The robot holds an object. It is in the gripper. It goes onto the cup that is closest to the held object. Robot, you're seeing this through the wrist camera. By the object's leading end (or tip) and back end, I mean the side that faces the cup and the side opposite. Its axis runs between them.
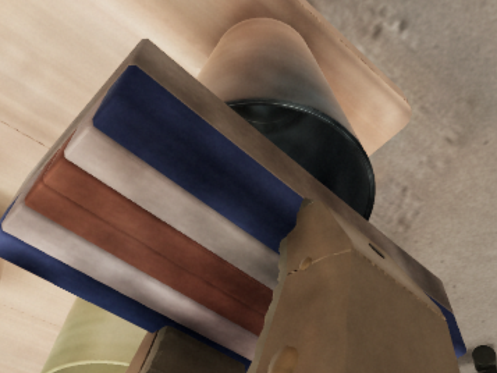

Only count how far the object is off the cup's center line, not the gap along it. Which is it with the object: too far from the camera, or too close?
Too far from the camera, 5.8 mm.

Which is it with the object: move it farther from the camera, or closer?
Move it closer to the camera, 5.8 mm.

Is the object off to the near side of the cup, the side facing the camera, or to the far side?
far

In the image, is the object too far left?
Yes

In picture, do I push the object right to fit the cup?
Yes
